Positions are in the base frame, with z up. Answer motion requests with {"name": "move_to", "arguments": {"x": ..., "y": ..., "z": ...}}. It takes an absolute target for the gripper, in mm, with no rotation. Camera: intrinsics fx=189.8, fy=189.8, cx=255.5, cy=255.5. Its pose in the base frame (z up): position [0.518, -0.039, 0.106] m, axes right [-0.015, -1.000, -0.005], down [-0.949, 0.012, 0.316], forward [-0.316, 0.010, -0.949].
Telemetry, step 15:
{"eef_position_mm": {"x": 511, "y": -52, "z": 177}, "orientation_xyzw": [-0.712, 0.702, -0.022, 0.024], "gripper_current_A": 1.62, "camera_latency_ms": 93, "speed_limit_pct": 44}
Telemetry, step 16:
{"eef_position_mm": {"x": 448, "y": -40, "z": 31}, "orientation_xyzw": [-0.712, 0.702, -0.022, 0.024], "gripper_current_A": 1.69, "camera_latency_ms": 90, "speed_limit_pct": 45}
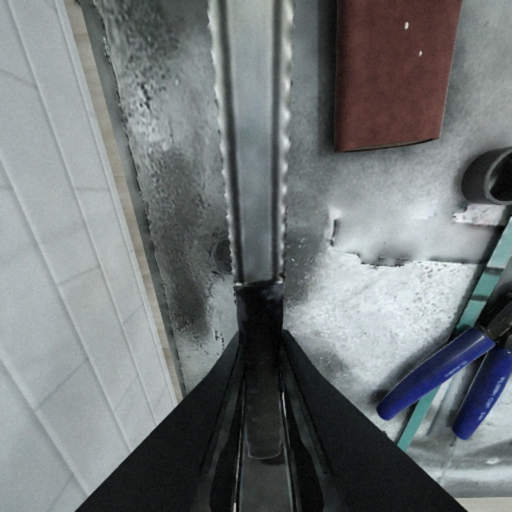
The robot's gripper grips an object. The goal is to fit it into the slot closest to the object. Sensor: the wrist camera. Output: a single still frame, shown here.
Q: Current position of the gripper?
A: {"x": 448, "y": -40, "z": 31}
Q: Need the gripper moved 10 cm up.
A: {"name": "move_to", "arguments": {"x": 448, "y": -40, "z": 131}}
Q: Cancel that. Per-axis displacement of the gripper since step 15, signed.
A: {"x": -63, "y": 12, "z": -146}
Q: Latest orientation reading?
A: [-0.712, 0.702, -0.022, 0.024]
